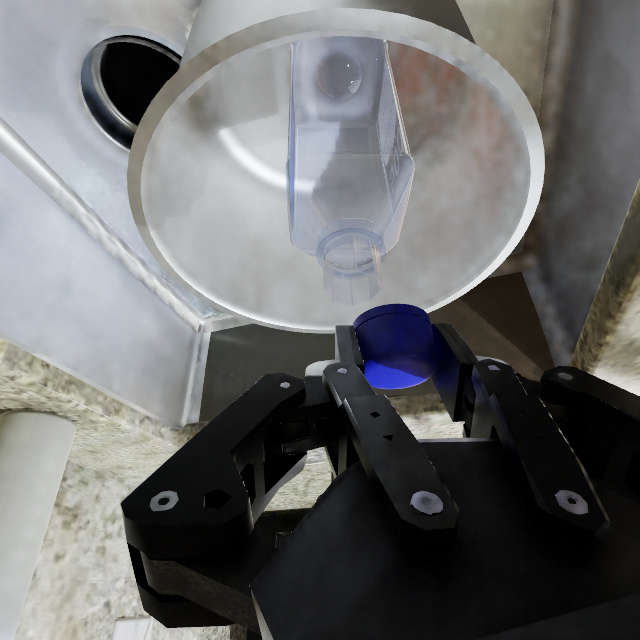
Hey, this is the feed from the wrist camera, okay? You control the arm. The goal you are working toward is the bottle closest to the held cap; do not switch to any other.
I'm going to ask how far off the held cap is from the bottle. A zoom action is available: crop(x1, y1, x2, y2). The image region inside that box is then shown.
crop(290, 240, 490, 440)
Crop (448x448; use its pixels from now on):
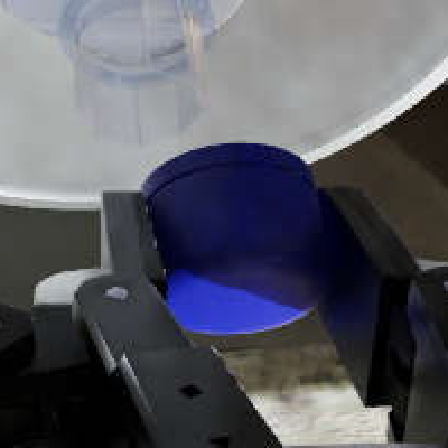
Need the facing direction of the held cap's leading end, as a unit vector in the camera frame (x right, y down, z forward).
[-0.03, -0.83, 0.56]
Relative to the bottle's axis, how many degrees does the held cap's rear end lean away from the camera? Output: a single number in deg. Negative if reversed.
-1
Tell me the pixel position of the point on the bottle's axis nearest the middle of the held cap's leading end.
(150, 197)
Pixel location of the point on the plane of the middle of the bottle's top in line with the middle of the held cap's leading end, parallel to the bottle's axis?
(213, 106)
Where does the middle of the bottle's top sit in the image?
(143, 110)
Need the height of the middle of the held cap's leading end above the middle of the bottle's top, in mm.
19.9 mm
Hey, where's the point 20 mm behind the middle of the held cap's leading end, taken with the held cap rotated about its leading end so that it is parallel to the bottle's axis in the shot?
(238, 292)
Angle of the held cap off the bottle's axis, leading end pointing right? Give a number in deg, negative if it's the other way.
-1
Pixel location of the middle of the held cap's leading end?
(225, 193)
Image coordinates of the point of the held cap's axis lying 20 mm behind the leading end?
(239, 292)
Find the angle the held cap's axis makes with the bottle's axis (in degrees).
1°
